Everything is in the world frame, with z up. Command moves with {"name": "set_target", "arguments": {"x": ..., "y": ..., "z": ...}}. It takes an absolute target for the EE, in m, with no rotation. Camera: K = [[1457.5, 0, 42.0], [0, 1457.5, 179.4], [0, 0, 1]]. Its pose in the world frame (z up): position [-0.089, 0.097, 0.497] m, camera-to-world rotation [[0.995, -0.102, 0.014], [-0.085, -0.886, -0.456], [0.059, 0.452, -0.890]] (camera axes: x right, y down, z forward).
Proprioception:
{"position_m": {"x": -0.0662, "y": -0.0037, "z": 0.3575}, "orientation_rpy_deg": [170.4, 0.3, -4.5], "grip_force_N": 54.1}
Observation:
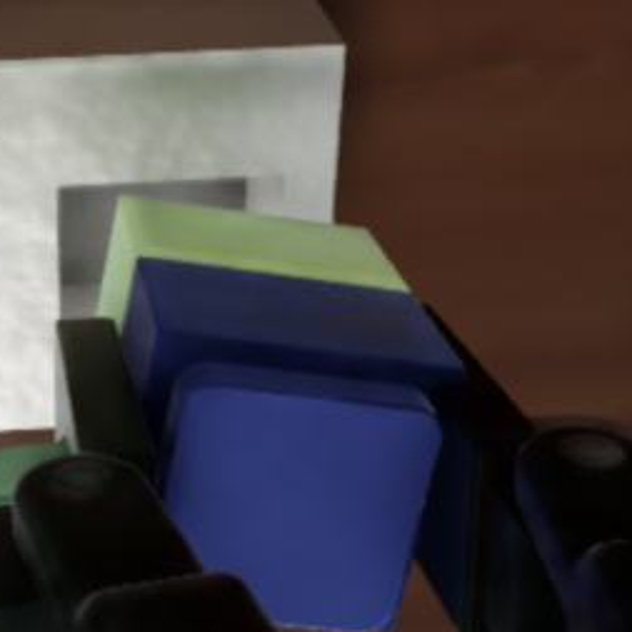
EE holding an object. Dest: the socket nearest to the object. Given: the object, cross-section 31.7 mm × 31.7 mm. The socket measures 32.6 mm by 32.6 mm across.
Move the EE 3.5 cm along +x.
{"name": "set_target", "arguments": {"x": -0.0312, "y": -0.0037, "z": 0.3575}}
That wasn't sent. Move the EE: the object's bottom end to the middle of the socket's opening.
{"name": "set_target", "arguments": {"x": -0.0692, "y": -0.0127, "z": 0.3303}}
